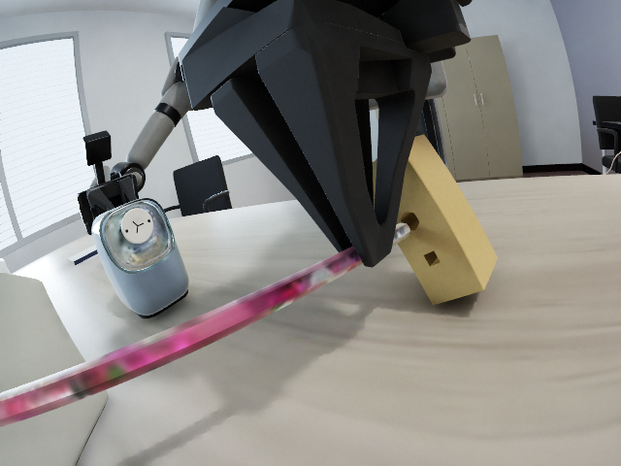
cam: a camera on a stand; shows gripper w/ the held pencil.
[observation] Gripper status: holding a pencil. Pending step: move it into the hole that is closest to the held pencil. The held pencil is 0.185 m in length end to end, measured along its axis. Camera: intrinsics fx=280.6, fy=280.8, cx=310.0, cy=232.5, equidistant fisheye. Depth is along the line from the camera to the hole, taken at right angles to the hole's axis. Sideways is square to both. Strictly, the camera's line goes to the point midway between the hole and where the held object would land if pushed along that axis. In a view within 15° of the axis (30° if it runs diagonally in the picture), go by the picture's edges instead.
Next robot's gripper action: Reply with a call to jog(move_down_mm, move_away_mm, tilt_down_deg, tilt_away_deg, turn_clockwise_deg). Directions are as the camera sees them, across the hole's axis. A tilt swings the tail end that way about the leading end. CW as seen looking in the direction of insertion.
jog(-1.5, -3.5, 6, 4, 0)
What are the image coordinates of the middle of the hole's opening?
(409,221)
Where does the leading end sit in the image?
(404,230)
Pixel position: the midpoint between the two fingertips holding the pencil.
(369,258)
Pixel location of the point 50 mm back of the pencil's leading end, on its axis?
(332,268)
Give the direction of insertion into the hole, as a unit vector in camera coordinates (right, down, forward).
[0.70, -0.38, 0.61]
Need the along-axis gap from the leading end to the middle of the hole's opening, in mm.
3 mm
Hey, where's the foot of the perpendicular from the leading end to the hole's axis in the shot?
(406,223)
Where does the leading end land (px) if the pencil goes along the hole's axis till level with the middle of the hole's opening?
(407,227)
